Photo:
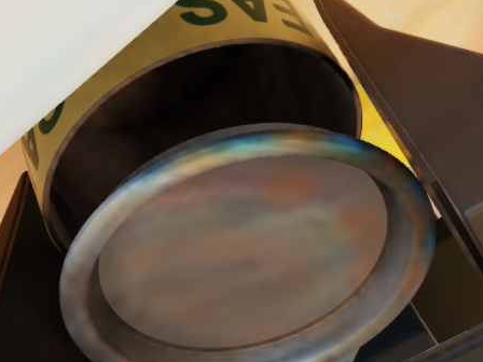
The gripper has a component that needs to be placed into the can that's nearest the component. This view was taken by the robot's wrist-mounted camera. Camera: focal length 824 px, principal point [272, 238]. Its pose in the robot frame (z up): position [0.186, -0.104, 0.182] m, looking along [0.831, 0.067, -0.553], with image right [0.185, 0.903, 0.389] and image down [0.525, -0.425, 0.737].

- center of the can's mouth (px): [212, 177]
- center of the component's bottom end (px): [245, 249]
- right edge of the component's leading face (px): [396, 191]
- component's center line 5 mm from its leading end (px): [251, 269]
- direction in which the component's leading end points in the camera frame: [-0.24, -0.71, 0.67]
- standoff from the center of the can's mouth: 17.5 mm
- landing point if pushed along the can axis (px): [212, 183]
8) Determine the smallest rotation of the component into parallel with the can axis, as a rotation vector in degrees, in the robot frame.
[-8, 8, 0]
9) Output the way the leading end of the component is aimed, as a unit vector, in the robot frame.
[0.14, 0.13, -0.98]
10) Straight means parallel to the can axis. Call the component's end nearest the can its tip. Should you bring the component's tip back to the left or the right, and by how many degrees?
The left, 7°
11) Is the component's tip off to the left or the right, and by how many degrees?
The right, 7°
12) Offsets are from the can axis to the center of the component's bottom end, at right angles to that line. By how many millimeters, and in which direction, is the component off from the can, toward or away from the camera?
1.6 mm away from the camera
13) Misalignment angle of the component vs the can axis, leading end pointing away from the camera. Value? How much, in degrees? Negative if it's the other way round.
8
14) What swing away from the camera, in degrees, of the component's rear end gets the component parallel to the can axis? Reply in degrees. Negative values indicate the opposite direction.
8
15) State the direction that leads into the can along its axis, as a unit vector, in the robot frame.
[0.00, 0.00, -1.00]
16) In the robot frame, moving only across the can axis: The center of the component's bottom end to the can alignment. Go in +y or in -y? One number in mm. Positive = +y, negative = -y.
0.4
